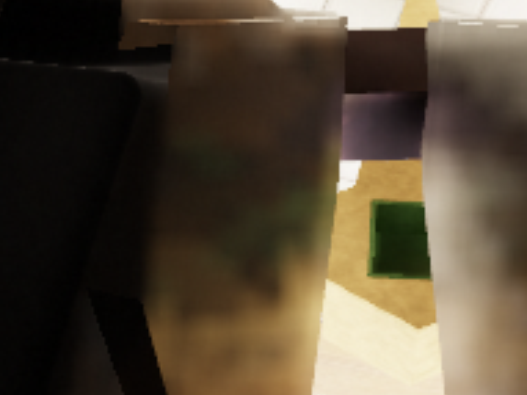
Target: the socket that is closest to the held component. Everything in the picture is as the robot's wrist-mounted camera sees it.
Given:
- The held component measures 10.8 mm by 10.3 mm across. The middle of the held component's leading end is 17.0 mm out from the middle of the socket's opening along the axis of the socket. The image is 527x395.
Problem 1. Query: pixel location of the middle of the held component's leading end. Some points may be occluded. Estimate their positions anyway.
(378, 128)

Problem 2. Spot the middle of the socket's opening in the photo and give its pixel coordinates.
(420, 239)

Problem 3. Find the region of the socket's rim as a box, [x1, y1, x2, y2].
[373, 203, 466, 277]

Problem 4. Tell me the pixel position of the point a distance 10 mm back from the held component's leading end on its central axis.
(384, 67)

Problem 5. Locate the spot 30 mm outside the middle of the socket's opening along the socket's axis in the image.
(442, 77)

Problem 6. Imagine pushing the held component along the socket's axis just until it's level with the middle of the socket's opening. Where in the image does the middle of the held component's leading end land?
(372, 213)

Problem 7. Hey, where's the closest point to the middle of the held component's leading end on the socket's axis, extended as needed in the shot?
(432, 156)

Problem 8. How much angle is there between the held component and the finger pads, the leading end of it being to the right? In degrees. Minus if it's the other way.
0.0

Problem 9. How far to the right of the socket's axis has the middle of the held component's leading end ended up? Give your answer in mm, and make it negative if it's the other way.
-6.4

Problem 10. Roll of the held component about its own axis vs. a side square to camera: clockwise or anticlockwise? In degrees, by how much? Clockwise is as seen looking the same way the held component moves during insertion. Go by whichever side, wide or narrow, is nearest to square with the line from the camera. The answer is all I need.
anticlockwise, 9.0°

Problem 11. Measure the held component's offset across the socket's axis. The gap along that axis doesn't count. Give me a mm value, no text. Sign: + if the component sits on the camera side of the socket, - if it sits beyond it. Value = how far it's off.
-3.5

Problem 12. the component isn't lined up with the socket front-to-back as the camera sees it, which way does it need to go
forward, toward the camera

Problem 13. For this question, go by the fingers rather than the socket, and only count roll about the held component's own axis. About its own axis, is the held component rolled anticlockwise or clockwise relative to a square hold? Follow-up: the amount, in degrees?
anticlockwise, 5.8°
